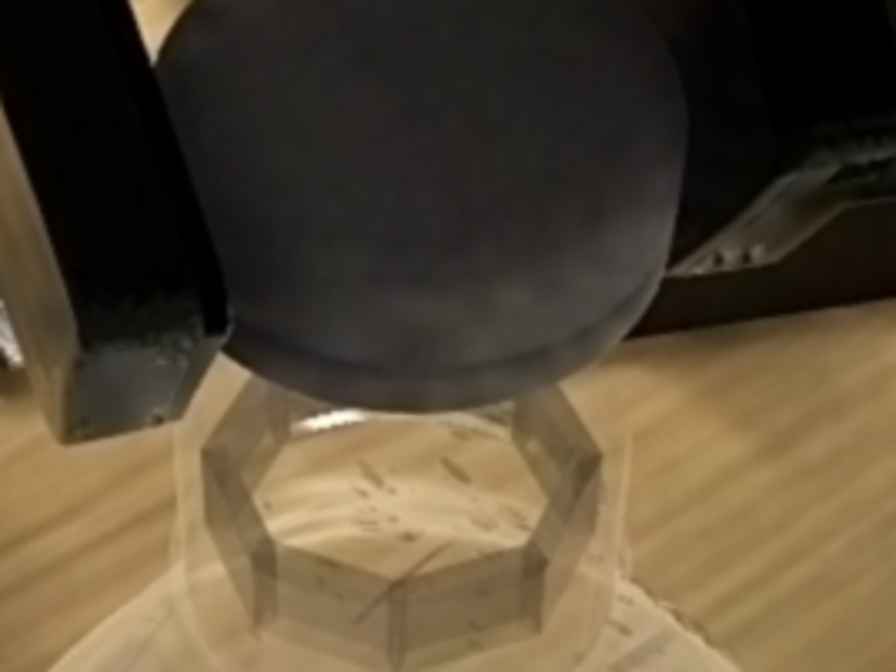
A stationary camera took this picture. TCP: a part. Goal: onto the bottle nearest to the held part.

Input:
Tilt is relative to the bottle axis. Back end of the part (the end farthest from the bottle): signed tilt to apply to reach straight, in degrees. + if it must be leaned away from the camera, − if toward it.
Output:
6°
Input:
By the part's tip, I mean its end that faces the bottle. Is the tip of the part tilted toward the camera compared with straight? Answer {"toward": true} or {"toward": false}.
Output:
{"toward": false}
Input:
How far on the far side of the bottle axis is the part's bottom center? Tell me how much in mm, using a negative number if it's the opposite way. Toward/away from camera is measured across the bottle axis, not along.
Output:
4.7
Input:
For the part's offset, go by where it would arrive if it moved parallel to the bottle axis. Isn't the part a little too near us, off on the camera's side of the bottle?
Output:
No
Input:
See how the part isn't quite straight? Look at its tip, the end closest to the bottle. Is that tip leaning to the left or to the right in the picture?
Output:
Left
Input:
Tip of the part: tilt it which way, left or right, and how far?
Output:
2° to the right
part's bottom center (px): (405, 220)
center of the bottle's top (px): (400, 451)
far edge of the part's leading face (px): (410, 43)
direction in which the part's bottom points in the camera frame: [0.03, 0.58, 0.81]
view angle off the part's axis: 45°
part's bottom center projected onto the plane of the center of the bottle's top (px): (401, 391)
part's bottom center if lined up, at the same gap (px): (403, 280)
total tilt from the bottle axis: 6°
